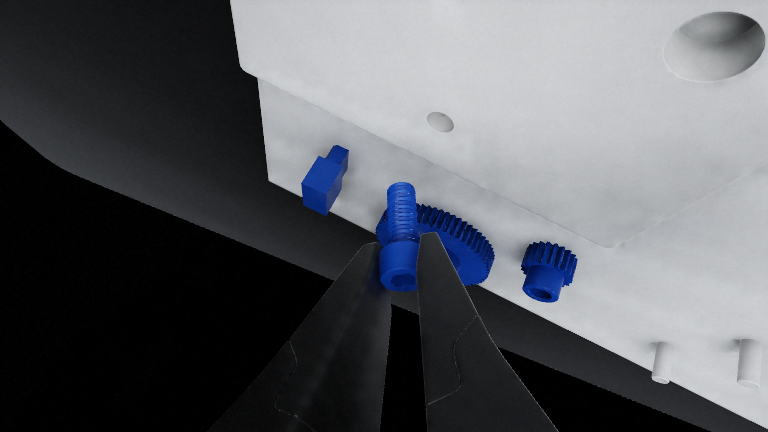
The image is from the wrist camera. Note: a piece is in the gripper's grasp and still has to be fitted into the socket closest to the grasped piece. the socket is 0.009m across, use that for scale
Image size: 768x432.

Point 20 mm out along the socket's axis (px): [416, 170]

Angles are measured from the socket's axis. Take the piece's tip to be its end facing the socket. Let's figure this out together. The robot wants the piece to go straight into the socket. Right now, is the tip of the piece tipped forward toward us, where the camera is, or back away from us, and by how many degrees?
Back away from us, 12 degrees.

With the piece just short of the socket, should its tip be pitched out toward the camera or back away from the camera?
Out toward the camera

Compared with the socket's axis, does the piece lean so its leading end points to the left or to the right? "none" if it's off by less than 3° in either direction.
Left

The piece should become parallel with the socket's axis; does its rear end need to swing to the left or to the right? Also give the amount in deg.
Left, 23°
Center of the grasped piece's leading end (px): [401, 191]
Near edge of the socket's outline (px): [444, 114]
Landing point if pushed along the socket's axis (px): [441, 112]
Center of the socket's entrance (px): [440, 122]

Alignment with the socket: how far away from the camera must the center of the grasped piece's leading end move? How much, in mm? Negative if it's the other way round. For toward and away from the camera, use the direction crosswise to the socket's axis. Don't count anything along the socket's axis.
5
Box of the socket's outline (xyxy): [427, 112, 453, 132]
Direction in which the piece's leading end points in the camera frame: [-0.01, -0.82, 0.58]
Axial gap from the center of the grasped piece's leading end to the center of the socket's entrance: 32 mm
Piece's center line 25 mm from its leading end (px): [404, 269]
